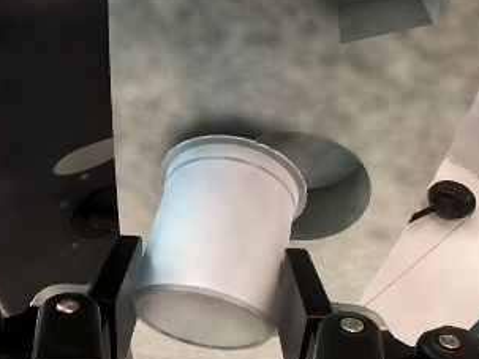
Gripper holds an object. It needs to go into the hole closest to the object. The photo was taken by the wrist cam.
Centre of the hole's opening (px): (295, 191)
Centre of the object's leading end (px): (232, 186)
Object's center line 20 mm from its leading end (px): (220, 240)
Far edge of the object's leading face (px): (229, 228)
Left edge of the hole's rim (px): (221, 179)
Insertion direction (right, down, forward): [0.20, -0.70, 0.69]
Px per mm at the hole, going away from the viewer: 2.3
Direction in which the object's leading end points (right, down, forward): [0.20, -0.77, 0.61]
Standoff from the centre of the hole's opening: 1.7 mm
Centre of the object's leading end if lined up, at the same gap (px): (295, 195)
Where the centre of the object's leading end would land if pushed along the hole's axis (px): (233, 183)
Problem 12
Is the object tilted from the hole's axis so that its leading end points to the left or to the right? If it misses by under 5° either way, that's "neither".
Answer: neither
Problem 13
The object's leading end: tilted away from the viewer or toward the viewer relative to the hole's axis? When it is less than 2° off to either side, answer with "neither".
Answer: Toward
